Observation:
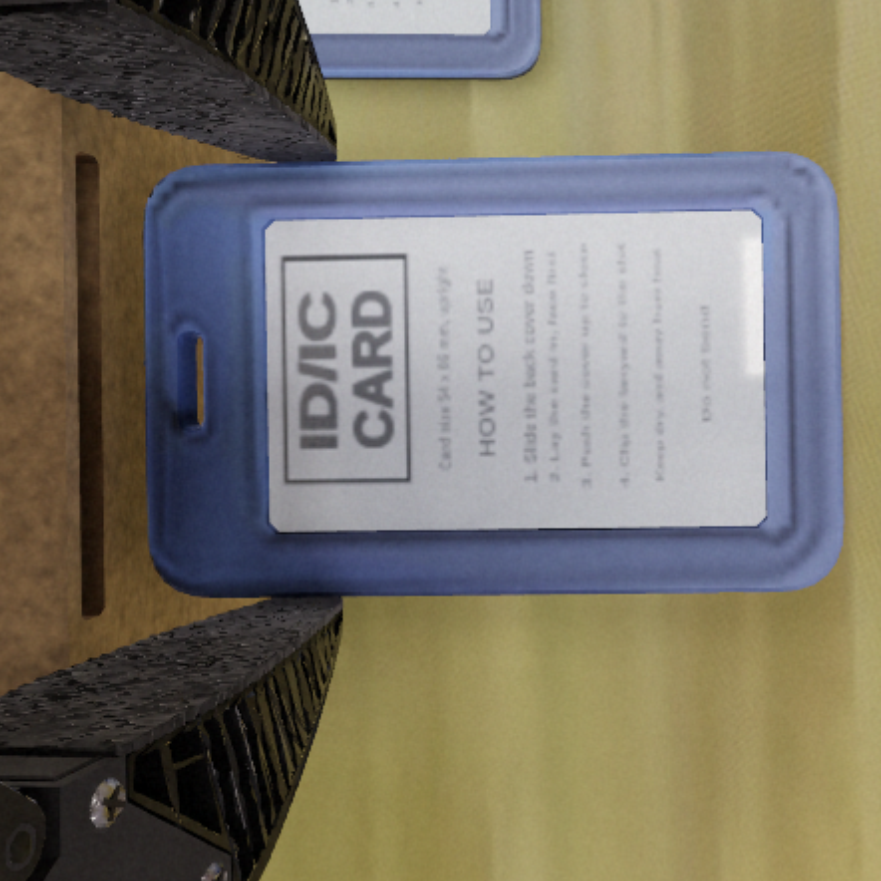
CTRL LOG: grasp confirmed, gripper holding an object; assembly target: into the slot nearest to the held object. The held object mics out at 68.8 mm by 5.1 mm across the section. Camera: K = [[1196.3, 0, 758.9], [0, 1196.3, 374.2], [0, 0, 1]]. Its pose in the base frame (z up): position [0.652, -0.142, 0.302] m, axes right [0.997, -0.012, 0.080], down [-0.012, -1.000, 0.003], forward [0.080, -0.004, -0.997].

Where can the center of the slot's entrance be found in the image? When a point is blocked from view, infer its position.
[90, 385]
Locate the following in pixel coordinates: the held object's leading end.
[149, 382]
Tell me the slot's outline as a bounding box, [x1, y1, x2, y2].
[75, 149, 104, 622]
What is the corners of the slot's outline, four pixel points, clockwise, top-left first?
[75, 149], [98, 158], [104, 612], [81, 622]
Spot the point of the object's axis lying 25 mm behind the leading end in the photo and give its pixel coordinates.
[303, 379]
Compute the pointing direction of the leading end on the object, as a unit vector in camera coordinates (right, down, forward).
[-1.00, 0.02, 0.04]
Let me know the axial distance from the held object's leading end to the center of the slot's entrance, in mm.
5.7
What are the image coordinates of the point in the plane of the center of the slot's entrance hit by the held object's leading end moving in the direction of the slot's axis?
[112, 382]
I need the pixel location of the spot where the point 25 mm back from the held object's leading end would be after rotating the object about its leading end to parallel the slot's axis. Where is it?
[310, 380]
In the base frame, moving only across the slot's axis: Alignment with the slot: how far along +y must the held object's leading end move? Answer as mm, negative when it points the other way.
-0.4
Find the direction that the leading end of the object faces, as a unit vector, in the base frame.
[-0.99, -0.01, -0.11]
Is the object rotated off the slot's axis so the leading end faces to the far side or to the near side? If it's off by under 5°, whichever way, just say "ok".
Far side
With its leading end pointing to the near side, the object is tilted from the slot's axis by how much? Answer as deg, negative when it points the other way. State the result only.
-7
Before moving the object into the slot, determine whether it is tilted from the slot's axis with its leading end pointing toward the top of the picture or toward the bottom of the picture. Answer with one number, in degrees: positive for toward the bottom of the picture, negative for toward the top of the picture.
0
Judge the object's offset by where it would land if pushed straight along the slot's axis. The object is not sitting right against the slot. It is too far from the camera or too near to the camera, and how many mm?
Too far from the camera, by 7.4 mm.
